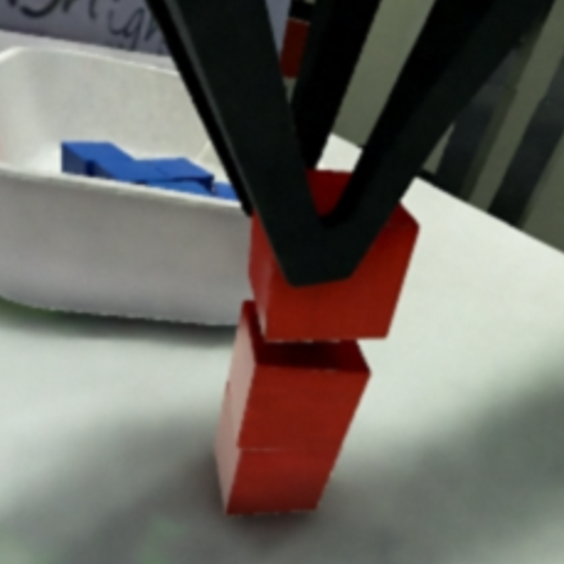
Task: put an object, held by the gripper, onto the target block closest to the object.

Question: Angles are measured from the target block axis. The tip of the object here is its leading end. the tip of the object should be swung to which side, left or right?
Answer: left

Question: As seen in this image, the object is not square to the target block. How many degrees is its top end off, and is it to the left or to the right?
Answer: 6 degrees, to the left

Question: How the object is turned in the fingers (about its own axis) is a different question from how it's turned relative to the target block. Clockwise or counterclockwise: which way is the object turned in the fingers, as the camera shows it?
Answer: clockwise

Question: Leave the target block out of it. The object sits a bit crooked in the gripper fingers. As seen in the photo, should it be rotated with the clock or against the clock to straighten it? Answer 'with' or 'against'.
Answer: against

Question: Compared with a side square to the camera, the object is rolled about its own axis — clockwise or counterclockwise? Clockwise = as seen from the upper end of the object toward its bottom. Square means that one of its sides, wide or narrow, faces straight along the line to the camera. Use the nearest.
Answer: Counterclockwise

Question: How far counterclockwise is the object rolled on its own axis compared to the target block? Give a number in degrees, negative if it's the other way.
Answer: 1

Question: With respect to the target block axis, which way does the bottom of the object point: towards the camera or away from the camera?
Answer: Away

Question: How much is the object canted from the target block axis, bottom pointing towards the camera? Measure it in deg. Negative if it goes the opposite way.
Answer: -4
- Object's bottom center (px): (313, 306)
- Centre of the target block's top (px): (304, 333)
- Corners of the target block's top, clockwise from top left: (242, 297), (343, 308), (374, 373), (255, 364)
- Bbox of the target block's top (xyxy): [242, 297, 374, 373]
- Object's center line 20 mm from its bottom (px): (325, 237)
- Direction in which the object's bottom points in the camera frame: [-0.12, 0.77, 0.63]
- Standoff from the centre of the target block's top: 9.0 mm
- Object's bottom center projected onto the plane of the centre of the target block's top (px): (305, 333)
